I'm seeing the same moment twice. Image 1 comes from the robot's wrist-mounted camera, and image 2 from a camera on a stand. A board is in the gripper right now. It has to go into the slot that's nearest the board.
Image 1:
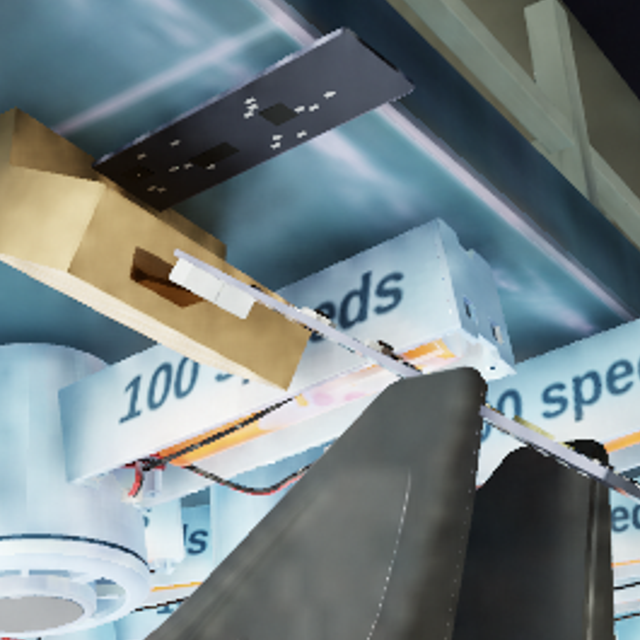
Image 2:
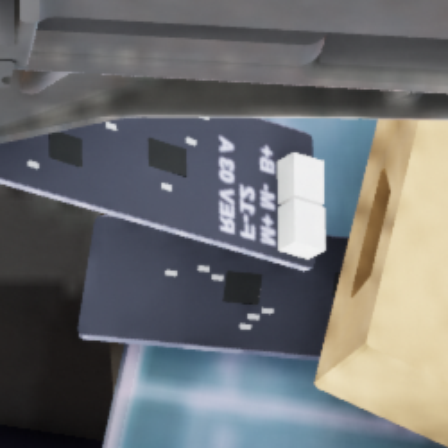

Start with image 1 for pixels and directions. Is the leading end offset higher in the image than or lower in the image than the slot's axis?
higher
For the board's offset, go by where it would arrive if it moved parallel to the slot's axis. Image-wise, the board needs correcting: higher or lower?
Lower
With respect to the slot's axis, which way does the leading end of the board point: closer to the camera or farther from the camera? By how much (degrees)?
16.6° farther
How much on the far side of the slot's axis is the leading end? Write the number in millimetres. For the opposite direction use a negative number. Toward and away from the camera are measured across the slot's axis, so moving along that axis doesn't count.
+1.9
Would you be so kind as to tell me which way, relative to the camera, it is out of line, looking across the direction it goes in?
Away from the camera
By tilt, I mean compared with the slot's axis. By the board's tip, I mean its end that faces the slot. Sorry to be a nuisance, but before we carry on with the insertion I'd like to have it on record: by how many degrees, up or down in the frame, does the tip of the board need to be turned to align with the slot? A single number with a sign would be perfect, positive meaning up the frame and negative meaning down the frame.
-6.9°
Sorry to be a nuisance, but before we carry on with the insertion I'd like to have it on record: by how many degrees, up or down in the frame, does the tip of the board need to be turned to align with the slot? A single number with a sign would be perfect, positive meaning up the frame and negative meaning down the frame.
-6.9°
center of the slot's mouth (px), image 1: (171, 283)
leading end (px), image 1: (214, 286)
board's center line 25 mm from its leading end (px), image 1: (291, 328)
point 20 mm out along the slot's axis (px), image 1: (258, 307)
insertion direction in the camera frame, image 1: [-0.73, -0.15, 0.67]
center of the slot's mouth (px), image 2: (374, 227)
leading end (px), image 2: (319, 198)
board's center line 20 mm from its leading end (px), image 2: (197, 161)
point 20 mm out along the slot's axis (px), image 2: (243, 166)
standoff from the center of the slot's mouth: 7.9 mm
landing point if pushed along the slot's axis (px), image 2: (371, 222)
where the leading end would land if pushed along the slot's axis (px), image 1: (181, 278)
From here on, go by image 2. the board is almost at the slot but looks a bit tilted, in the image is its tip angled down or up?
its tip is angled up.
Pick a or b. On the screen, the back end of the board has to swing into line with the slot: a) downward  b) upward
b
